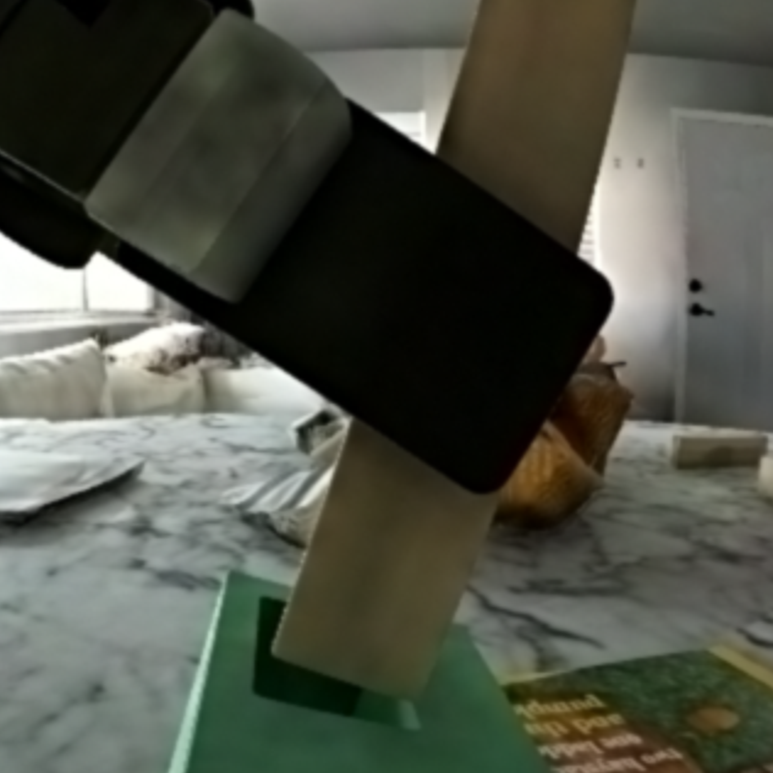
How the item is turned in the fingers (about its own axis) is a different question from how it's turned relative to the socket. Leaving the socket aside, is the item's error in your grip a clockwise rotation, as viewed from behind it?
Yes
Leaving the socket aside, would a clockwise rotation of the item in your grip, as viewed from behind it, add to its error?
Yes
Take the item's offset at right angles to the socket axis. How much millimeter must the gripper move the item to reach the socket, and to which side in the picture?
2 mm to the left
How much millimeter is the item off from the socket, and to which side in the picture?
2 mm to the right
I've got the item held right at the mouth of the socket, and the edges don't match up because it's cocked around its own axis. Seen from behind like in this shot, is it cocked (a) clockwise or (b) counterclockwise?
a
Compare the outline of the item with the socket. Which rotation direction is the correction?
Counterclockwise
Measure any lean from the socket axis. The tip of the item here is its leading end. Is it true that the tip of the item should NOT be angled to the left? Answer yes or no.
yes
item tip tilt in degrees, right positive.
-2
